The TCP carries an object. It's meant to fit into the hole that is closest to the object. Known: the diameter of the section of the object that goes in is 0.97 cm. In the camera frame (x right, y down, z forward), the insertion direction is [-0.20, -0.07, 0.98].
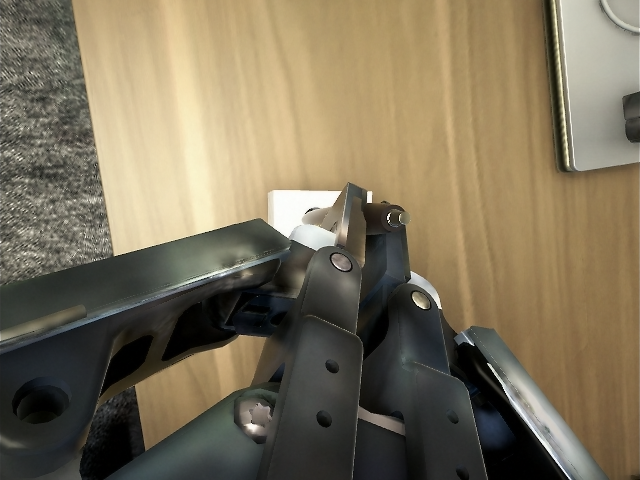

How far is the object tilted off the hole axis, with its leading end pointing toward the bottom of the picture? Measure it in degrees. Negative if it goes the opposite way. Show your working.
Leading end at (306, 219)
50 mm back along its center line: (325, 219)
If it were straight, that would be at (325, 222)
The difference has a component of 3.0 px toward the top of the picture
At about 2.29 px/mm, that's 3.0 / 2.29 = 1.3 mm
Its rear end leans asin(1.3 / 50) = 1° that way, so its leading end points toward the bottom of the picture
Final answer: 1
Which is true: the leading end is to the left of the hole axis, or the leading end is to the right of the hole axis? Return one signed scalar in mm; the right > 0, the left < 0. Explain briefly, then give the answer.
Leading end at (306, 219), hole at (315, 220)
Gap along the axis ≈ 2.1 mm
Pushed straight in, it lands at (305, 219)
Its miss has a component of 10.5 px to the left
Scale that way ≈ 1.77 px/mm
Offset = 10.5 / 1.77 = 5.9 mm
Final answer: -5.9
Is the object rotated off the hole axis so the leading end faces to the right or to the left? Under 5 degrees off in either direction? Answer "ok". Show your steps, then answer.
Leading end at (306, 219)
50 mm back along its center line: (325, 219)
If it were straight, that would be at (325, 222)
The difference has a component of 0.5 px to the right
At about 2.24 px/mm, that's 0.5 / 2.24 = 0.2 mm
Its rear end leans asin(0.2 / 50) = 0° that way
Final answer: ok
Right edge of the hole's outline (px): (328, 220)
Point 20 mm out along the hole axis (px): (323, 221)
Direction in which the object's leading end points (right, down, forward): [-0.20, -0.04, 0.98]
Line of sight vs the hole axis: 11 degrees
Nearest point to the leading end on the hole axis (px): (316, 220)
